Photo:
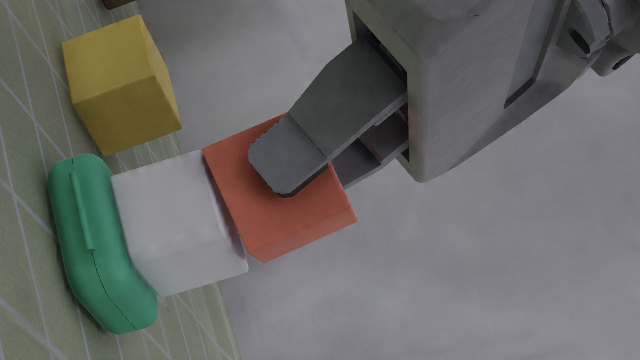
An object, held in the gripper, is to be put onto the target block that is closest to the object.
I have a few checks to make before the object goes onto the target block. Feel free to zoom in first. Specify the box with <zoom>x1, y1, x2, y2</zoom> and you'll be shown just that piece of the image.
<zoom>170, 110, 370, 310</zoom>
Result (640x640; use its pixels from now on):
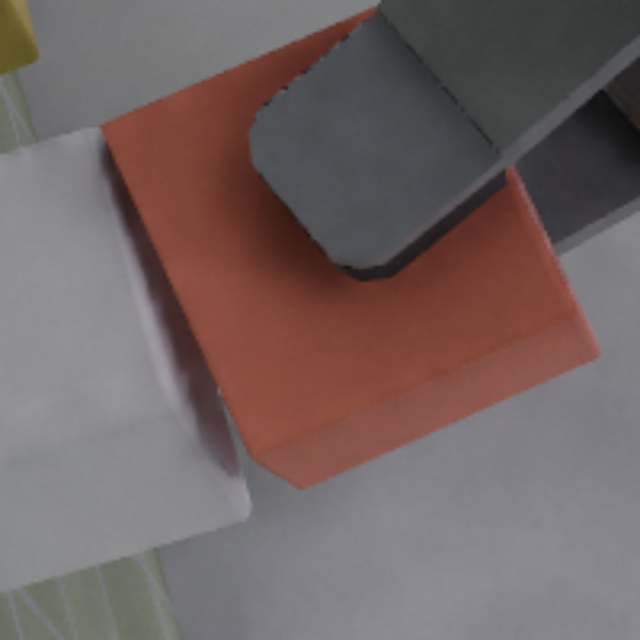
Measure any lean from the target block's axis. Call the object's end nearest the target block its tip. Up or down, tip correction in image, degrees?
Up 5.2°
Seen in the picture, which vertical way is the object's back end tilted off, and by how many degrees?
Up, 5.2°
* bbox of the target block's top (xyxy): [91, 103, 262, 528]
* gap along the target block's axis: 2 mm
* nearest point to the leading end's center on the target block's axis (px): (197, 312)
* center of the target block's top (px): (178, 319)
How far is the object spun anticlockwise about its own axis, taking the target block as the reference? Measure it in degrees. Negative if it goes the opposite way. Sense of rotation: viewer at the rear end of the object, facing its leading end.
18.5
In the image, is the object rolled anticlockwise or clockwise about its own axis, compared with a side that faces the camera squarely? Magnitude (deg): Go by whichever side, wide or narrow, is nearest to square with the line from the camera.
10.9° clockwise
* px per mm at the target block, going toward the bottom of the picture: 10.3
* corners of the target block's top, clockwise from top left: (91, 103), (180, 255), (262, 528), (176, 391)
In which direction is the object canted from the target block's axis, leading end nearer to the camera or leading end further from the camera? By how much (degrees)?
1.8° nearer
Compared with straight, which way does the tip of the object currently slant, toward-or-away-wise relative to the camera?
Toward the camera
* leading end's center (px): (200, 315)
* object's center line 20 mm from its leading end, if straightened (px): (392, 245)
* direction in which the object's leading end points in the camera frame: [-0.90, 0.43, 0.00]
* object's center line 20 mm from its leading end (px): (385, 228)
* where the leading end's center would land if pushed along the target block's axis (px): (181, 322)
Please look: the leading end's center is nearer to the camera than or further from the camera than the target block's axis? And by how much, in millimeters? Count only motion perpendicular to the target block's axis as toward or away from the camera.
Unclear from this view: probably between 8 mm nearer and 5 mm further. A closer look or another angle would help.
